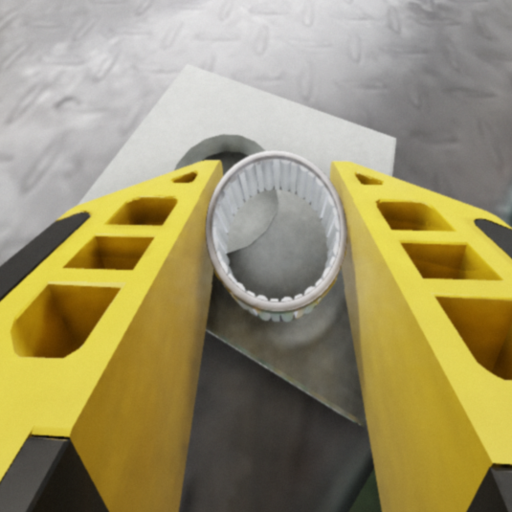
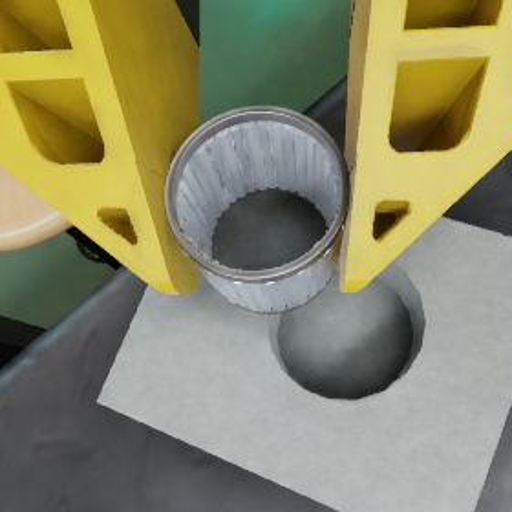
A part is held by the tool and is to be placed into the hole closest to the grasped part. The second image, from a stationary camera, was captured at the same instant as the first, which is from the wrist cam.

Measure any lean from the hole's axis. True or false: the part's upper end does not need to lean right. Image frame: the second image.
true
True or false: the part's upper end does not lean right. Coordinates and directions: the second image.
false
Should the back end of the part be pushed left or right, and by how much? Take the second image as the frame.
Left, 4°
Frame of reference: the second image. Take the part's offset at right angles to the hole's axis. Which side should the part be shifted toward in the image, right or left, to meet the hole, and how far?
Right, 12 mm
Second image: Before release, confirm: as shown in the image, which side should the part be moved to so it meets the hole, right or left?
Right
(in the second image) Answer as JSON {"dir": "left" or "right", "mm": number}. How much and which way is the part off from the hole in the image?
{"dir": "left", "mm": 12}
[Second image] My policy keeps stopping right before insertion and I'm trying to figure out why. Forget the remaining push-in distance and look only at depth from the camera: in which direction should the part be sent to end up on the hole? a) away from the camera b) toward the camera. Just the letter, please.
b
